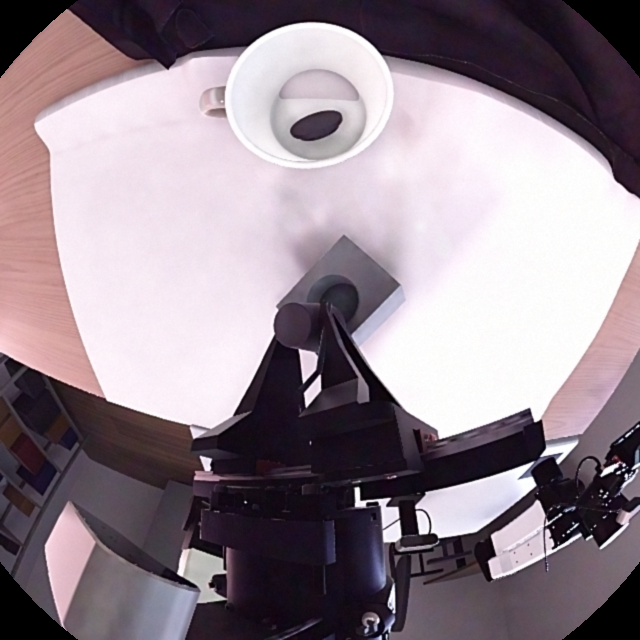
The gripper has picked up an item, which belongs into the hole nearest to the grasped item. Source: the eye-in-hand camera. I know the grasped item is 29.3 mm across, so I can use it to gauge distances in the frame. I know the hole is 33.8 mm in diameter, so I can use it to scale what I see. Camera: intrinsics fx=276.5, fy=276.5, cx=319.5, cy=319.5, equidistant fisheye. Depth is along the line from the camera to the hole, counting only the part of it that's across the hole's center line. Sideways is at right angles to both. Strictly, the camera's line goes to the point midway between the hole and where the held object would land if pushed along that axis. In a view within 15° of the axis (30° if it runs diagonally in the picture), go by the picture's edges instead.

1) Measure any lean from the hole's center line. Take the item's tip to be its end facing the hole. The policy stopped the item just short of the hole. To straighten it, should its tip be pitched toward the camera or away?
Its tip should be pitched away from the camera.

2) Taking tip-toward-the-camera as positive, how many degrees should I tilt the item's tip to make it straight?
-3 degrees

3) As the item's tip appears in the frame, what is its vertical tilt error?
Tip tilted up

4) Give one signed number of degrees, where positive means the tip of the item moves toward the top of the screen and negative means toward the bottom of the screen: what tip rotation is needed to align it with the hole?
-5

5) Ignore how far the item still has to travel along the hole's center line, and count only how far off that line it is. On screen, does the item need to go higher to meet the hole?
Yes

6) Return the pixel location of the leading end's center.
[322, 328]

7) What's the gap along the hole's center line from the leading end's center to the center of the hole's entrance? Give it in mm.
6 mm

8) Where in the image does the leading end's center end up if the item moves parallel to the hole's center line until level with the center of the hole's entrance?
[325, 329]

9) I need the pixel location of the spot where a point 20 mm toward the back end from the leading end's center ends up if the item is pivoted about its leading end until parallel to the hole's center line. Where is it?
[309, 324]

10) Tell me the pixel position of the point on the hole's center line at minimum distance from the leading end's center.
[328, 299]

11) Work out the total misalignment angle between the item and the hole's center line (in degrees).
6
